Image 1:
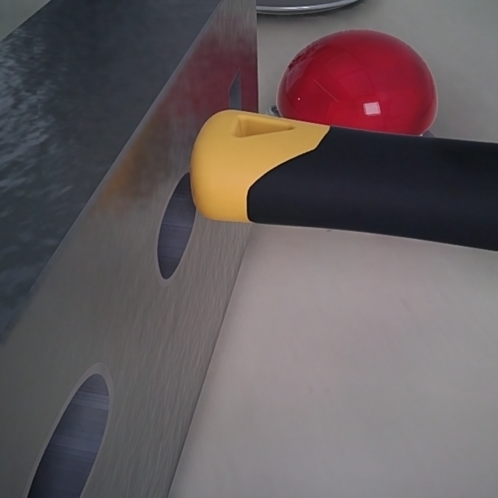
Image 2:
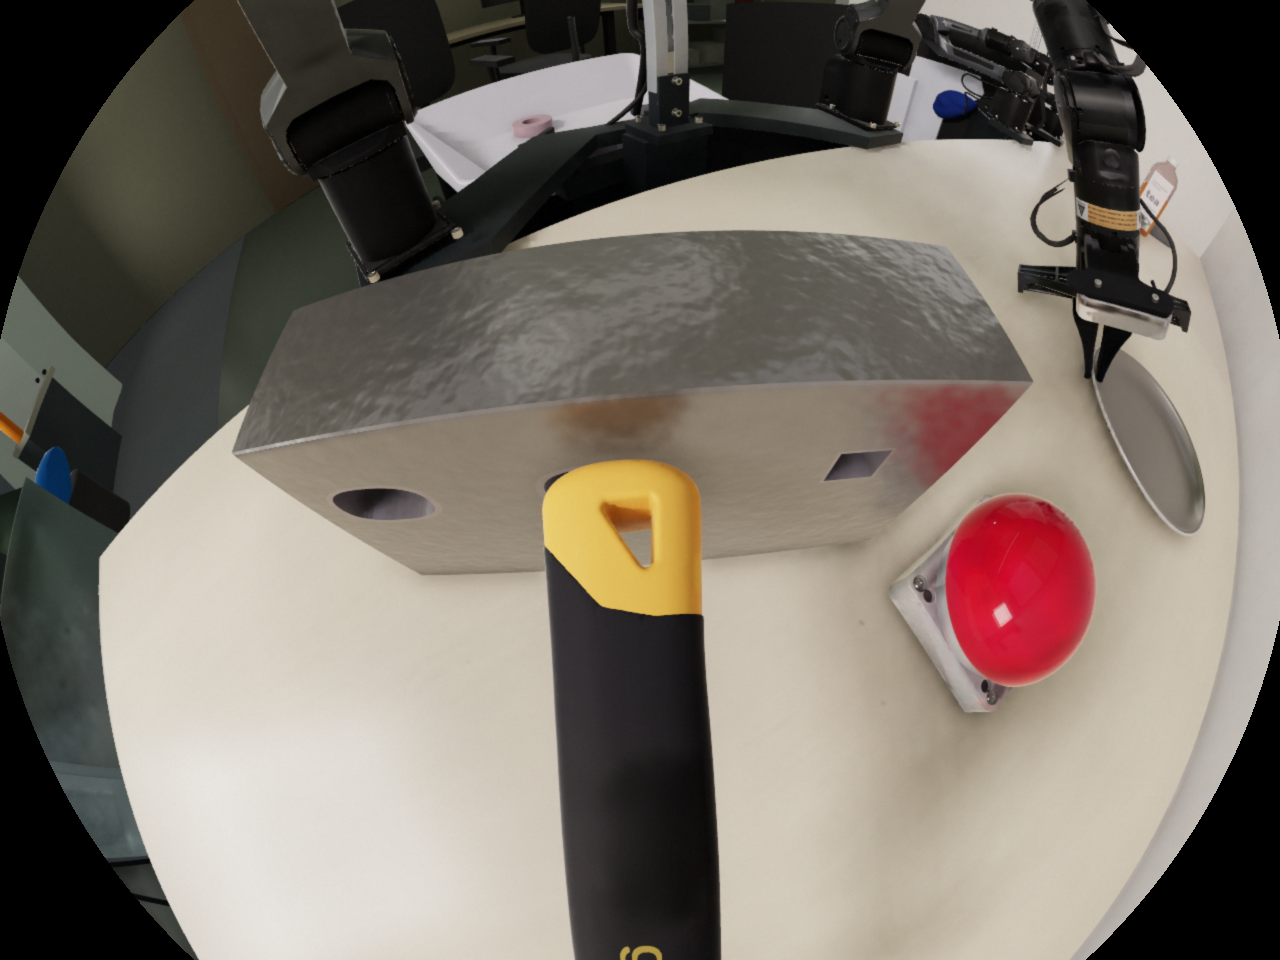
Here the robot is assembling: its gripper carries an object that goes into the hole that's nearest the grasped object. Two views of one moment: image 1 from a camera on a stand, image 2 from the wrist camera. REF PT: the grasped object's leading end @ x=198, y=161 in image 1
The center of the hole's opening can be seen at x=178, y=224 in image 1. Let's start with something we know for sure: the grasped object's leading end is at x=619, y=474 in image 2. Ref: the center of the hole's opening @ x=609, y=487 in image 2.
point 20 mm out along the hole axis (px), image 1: x=243, y=231
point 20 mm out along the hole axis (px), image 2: x=612, y=554
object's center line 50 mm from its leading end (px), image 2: x=634, y=694
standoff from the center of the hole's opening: 6.8 mm
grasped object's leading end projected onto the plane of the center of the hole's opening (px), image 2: x=618, y=449
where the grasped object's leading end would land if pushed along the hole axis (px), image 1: x=175, y=158
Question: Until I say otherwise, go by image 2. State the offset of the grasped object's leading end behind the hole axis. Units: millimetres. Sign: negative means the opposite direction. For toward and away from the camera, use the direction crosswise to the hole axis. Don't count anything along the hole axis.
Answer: -20.8
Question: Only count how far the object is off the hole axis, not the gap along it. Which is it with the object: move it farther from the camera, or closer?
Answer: Move it farther from the camera, 20.8 mm.
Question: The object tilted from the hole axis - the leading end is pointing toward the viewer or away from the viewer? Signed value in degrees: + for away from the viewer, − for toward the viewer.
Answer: -1
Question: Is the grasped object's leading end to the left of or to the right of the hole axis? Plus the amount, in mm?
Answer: right, 2.8 mm
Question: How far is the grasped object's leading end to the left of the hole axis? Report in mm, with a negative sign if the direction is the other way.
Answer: -2.8
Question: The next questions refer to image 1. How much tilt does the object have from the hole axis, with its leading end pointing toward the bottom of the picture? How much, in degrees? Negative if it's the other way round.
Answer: 0
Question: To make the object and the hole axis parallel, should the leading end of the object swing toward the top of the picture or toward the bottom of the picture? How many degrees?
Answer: 0 degrees
